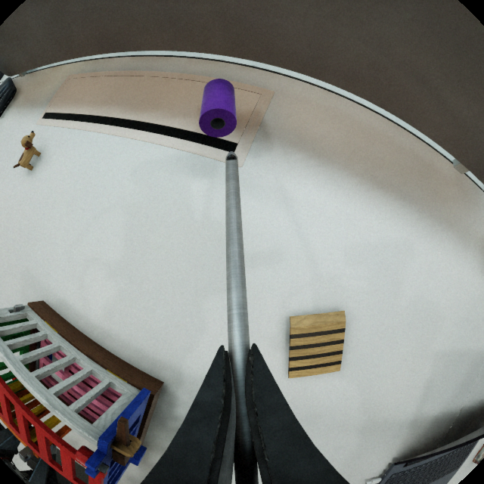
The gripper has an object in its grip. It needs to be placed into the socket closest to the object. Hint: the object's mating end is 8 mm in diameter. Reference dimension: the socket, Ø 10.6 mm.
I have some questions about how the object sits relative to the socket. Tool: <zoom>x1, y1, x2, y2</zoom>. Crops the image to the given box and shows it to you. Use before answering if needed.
<zoom>180, 80, 280, 180</zoom>
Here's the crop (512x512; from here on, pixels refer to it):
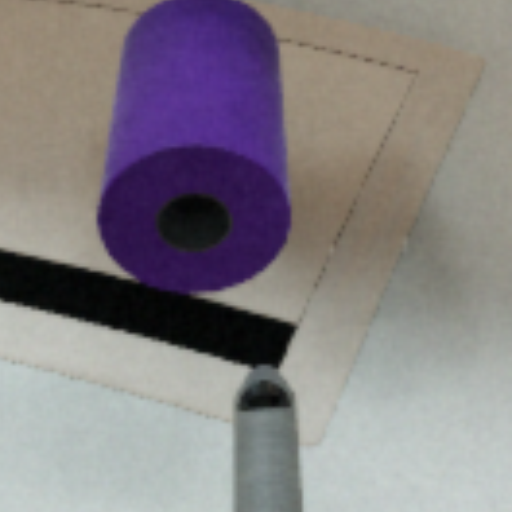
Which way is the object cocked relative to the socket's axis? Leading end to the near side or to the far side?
far side
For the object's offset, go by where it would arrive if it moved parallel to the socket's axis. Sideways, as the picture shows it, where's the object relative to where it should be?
Too far right
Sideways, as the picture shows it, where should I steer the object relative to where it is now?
Further left
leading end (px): (264, 378)
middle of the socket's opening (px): (194, 222)
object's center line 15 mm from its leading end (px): (266, 443)
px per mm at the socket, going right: 6.6
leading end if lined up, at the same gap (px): (190, 373)
